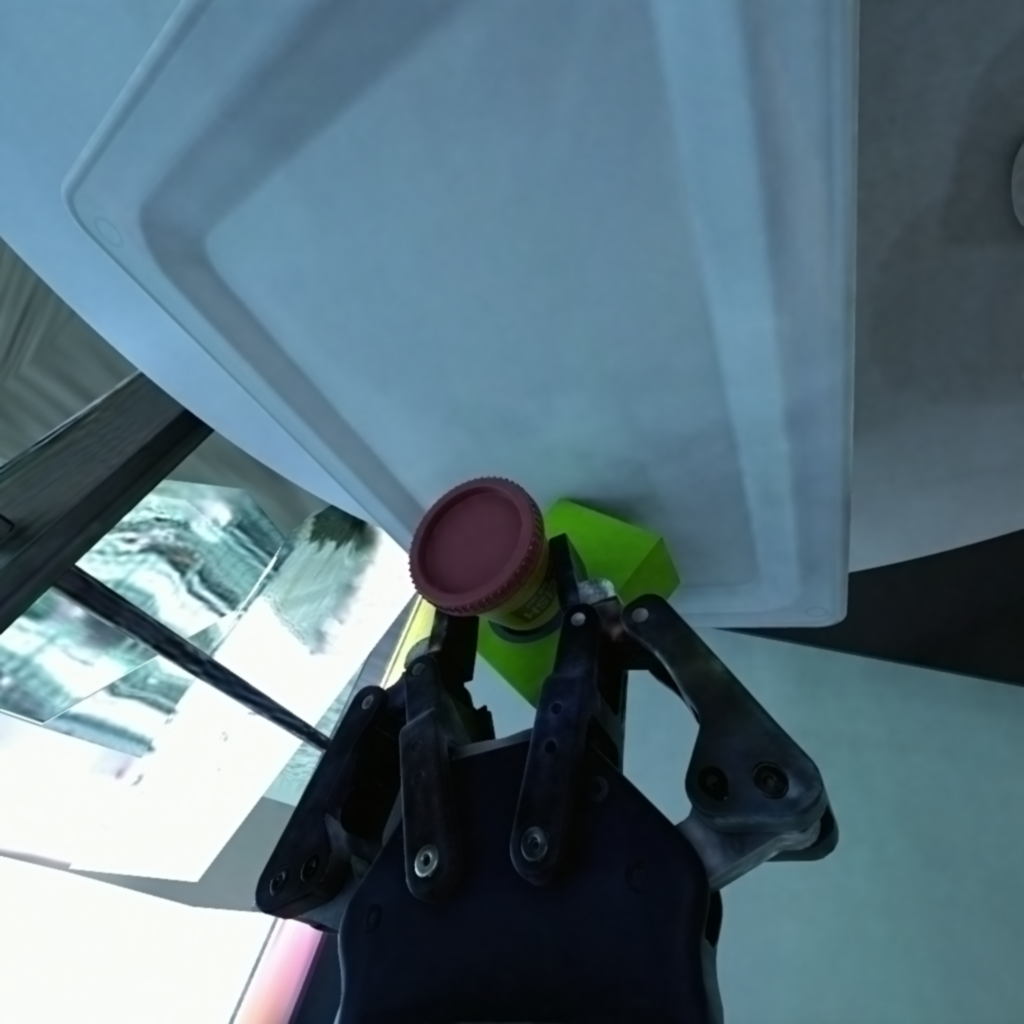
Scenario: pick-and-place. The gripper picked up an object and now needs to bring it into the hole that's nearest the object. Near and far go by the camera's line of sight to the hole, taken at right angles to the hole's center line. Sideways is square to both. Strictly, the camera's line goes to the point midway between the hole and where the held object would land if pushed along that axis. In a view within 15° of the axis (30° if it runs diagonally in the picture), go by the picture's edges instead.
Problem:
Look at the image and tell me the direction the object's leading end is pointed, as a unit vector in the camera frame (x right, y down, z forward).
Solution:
[0.44, 0.49, 0.75]

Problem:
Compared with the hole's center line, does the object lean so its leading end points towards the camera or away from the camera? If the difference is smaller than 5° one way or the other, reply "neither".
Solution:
Away

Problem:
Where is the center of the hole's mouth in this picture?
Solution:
(531, 595)

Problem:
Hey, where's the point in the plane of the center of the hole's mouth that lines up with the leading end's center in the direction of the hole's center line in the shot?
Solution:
(543, 609)

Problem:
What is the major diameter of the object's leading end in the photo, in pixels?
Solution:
84 px

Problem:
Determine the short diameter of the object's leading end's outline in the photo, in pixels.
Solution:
71 px

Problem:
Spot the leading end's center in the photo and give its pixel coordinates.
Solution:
(527, 589)

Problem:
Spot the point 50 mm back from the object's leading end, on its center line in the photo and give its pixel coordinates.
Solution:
(468, 537)

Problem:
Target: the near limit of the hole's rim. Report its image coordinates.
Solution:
(554, 623)

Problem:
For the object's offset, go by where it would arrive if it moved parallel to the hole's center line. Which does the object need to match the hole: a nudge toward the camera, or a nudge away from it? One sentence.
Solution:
It needs a nudge away from the camera.

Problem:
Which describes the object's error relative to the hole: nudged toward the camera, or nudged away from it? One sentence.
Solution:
It's nudged toward the camera.
